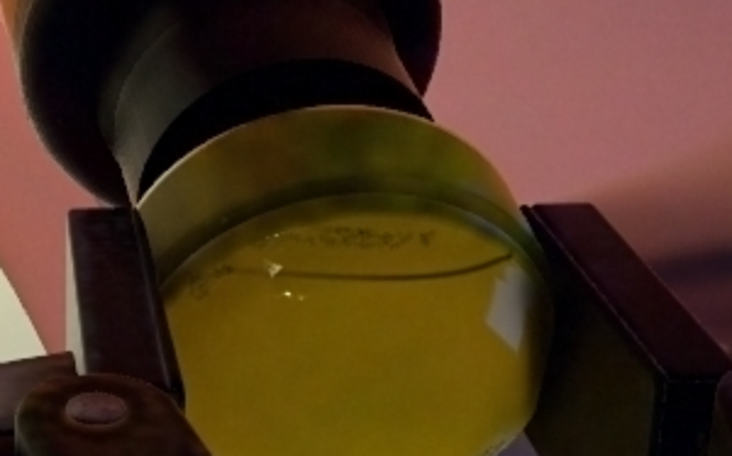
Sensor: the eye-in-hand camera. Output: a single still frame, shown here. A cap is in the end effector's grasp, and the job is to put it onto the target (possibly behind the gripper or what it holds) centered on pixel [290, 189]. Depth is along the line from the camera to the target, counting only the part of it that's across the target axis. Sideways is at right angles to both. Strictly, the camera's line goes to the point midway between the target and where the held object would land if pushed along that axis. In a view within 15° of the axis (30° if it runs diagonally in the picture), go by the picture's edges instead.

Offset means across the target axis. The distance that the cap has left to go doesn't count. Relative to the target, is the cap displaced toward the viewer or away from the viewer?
Away from the viewer
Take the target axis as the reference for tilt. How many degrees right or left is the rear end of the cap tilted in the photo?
5° left.
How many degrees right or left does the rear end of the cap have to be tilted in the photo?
5° right.
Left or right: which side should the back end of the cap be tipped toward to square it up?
Right
